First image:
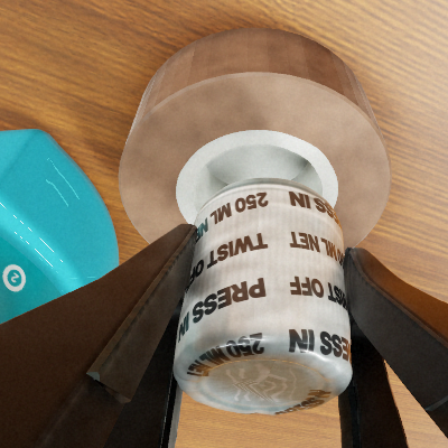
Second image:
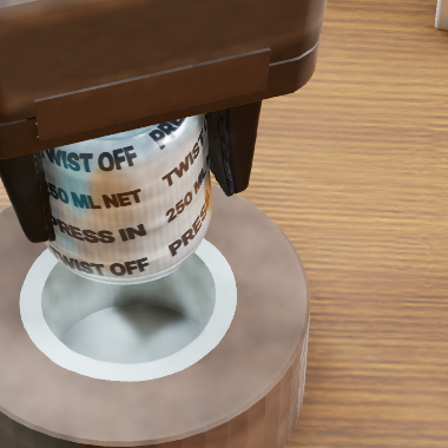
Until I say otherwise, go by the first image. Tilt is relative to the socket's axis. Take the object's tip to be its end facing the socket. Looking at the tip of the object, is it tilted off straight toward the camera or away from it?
Toward
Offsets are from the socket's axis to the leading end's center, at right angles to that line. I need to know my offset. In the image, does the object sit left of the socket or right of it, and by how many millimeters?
Right of it, 2.2 mm
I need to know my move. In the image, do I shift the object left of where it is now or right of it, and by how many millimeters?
Left of it, 2.2 mm
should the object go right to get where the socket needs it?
no
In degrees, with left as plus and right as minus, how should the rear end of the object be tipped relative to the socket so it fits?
-3°
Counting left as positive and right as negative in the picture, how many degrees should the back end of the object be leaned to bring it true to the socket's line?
-3°
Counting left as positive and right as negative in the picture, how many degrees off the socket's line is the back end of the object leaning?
3°
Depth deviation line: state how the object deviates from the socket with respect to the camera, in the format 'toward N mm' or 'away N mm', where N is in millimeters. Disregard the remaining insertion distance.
toward 5.2 mm
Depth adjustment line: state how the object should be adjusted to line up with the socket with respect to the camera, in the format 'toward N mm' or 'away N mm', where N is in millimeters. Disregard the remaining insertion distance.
away 5.2 mm
